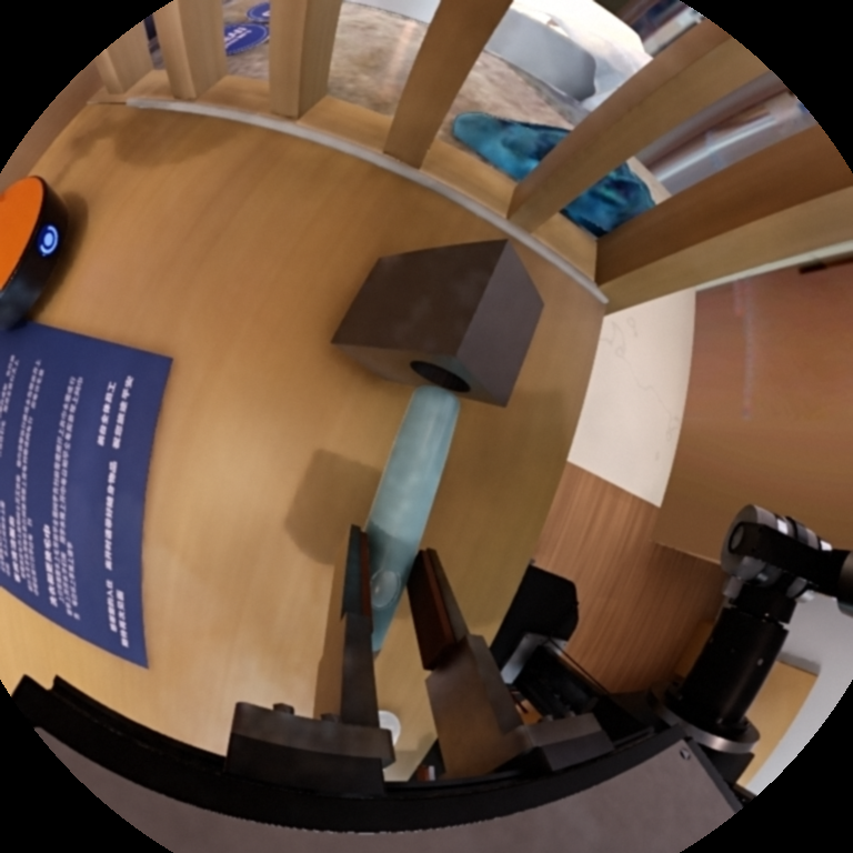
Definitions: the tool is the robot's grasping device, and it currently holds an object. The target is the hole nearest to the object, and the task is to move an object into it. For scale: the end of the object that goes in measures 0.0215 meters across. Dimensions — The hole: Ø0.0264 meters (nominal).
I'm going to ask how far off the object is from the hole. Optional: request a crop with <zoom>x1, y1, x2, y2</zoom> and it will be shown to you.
<zoom>300, 350, 570, 620</zoom>
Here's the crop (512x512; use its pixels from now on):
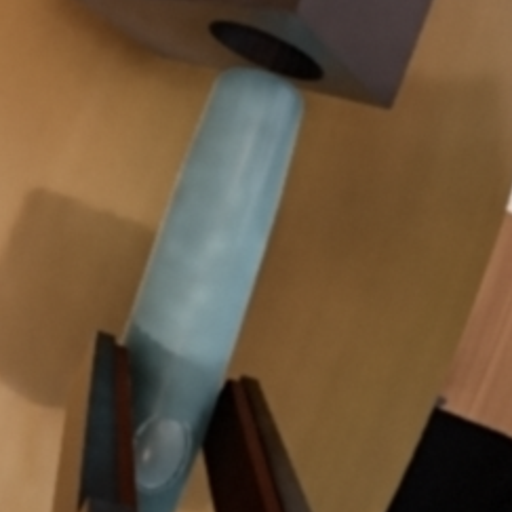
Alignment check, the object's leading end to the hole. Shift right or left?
Left
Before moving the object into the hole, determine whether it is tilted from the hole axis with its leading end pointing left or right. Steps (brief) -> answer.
Leading end at (263, 83)
50 mm back along its center line: (189, 307)
If it were straight, that would be at (167, 296)
The difference has a component of 24.0 px right
At about 4.84 px/mm, that's 24.0 / 4.84 = 5.0 mm
Its rear end leans asin(5.0 / 50) = 6° that way, so its leading end points left
Answer: Left
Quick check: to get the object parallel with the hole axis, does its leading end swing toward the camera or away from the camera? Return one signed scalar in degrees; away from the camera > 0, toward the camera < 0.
-7
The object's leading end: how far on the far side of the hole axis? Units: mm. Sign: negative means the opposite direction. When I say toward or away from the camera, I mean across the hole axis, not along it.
5.0
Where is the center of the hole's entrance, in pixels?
(265, 52)
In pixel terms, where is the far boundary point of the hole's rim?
(259, 66)
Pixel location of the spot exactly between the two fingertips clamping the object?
(164, 389)
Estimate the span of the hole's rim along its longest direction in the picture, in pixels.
125 px
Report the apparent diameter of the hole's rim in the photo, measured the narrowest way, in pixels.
33 px
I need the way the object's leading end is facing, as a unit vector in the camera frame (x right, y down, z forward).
[0.30, -0.92, 0.24]
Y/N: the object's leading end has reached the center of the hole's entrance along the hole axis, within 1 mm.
No
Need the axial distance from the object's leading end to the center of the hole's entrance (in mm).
5.3 mm
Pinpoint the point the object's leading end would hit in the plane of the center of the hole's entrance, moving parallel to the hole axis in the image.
(272, 61)
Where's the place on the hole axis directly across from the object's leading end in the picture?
(255, 74)
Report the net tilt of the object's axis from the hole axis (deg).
9 deg
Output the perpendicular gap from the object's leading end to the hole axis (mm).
5.5 mm
